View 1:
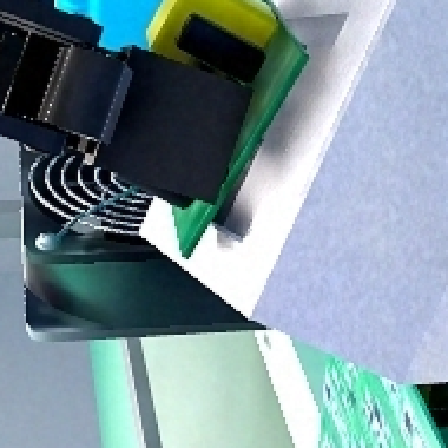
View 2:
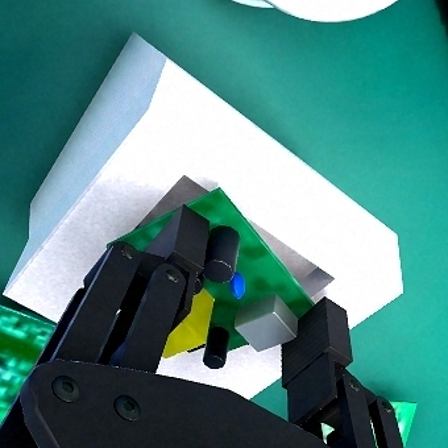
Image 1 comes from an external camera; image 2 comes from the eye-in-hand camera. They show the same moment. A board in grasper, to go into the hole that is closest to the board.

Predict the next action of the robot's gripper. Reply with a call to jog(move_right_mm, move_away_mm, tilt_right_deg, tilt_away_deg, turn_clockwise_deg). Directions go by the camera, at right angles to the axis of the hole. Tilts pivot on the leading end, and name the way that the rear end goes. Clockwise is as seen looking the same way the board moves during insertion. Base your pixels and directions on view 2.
jog(0.1, 0.4, 1, 0, -17)
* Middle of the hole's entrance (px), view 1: [251, 119]
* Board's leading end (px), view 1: [228, 110]
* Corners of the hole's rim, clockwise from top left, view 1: [258, 21], [349, 12], [241, 243], [172, 204]
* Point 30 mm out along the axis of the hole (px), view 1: [87, 39]
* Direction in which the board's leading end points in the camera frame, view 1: [0.85, 0.43, 0.30]
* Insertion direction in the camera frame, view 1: [0.87, 0.41, 0.28]
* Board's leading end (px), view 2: [218, 279]
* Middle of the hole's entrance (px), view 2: [219, 269]
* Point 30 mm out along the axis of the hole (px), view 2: [205, 355]
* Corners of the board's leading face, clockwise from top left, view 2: [106, 243], [220, 186], [323, 313], [216, 353]
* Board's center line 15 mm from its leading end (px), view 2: [209, 321]
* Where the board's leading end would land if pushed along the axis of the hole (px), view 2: [219, 268]
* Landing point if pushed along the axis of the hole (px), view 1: [250, 121]
